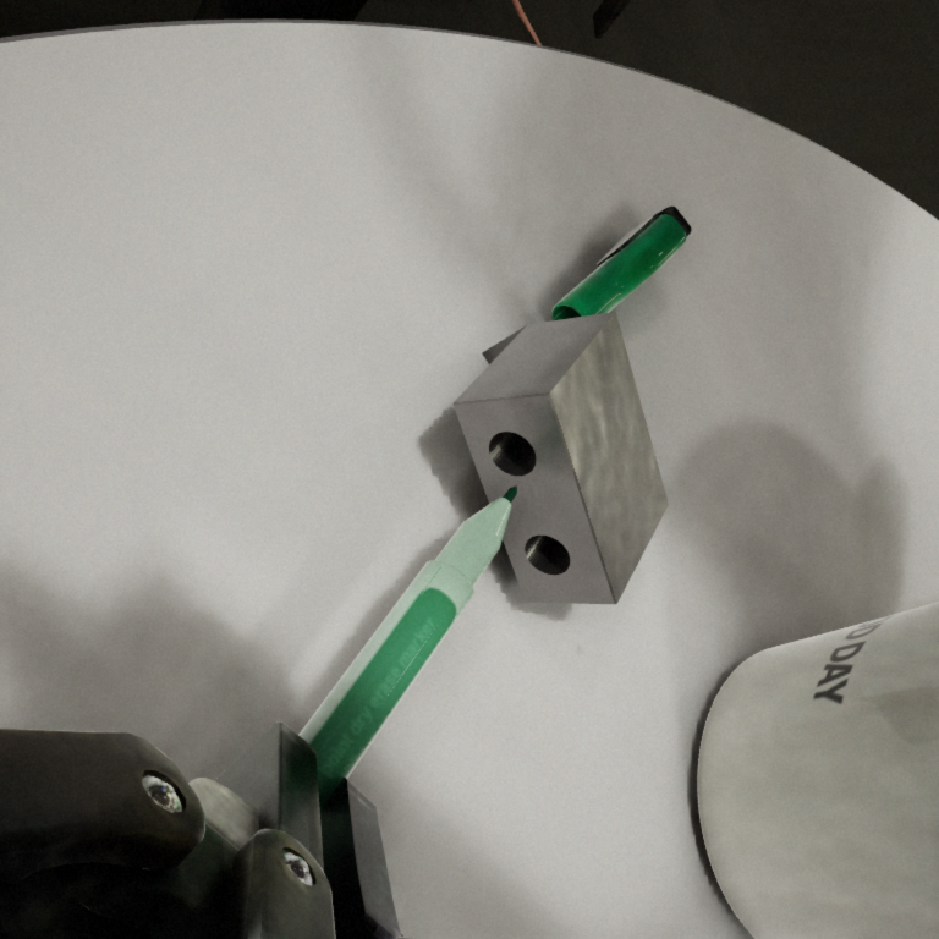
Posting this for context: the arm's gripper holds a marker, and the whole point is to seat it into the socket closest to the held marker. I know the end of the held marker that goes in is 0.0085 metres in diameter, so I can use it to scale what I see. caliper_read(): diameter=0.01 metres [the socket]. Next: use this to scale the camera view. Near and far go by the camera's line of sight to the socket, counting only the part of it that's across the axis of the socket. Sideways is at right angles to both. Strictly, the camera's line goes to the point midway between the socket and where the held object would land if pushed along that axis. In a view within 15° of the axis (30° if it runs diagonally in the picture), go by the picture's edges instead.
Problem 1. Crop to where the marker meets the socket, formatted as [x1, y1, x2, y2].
[400, 400, 620, 620]
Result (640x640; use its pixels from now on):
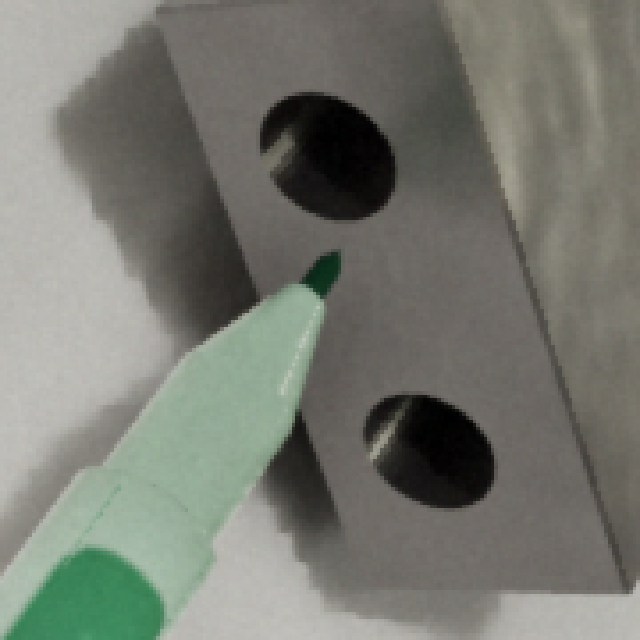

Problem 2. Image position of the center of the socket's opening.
(327, 158)

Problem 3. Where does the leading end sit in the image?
(343, 246)

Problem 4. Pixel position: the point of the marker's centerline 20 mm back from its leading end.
(186, 465)

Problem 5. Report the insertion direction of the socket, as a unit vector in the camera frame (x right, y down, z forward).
[0.44, -0.52, 0.73]

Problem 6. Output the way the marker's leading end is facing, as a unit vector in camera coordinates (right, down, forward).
[0.52, -0.68, 0.53]

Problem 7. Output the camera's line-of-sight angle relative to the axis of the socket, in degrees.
40

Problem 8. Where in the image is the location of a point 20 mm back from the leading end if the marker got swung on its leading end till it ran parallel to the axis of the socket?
(212, 420)

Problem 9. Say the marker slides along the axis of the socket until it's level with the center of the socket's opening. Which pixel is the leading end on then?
(369, 211)

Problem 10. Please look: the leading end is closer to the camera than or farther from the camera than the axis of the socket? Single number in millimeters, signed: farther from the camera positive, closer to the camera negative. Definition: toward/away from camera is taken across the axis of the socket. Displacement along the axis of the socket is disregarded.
+1

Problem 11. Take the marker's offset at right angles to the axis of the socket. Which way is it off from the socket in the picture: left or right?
Right

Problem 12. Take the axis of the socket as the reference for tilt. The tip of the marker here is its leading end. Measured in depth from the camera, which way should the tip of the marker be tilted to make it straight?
Away from the camera

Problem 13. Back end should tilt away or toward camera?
toward
